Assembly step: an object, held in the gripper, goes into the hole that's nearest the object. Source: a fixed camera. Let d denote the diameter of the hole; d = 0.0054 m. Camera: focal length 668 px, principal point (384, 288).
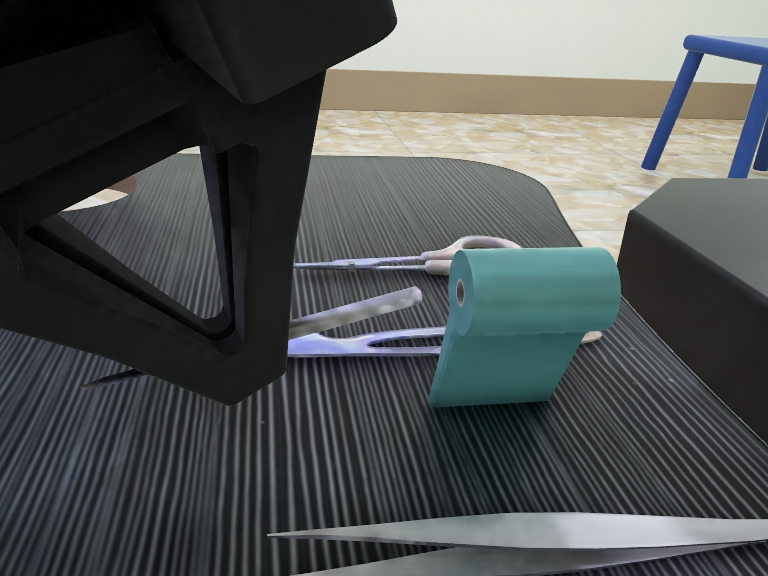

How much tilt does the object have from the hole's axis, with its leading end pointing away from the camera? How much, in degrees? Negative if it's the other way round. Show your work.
If it were straight, the object would be seen about 77° from end-on
It's seen about 62° from end-on
Its rear end leans 77 - 62 = 15° towards the camera, so its leading end points away from the camera
Final answer: +15
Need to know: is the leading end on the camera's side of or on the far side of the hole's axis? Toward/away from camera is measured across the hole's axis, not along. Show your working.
Leading end at (418, 294), hole at (460, 292)
Gap along the axis ≈ 9.4 mm
Pushed straight in, it lands at (457, 293)
Its miss has a component of 2.7 px away from the camera
Scale that way ≈ 1.25 px/mm
Offset = 2.7 / 1.25 = 2.2 mm
Final answer: Far side
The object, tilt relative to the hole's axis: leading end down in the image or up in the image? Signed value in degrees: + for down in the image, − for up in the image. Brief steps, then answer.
Leading end at (418, 294)
50 mm back along its center line: (205, 353)
If it were straight, that would be at (195, 300)
The difference has a component of 51.1 px down in the image
At about 4.78 px/mm, that's 51.1 / 4.78 = 10.7 mm
Its rear end leans asin(10.7 / 50) = 12° that way, so its leading end points up in the image
Final answer: -12
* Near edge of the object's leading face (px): (422, 293)
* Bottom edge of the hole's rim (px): (460, 304)
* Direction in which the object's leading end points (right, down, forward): [0.87, -0.23, 0.43]
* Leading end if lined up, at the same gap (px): (420, 293)
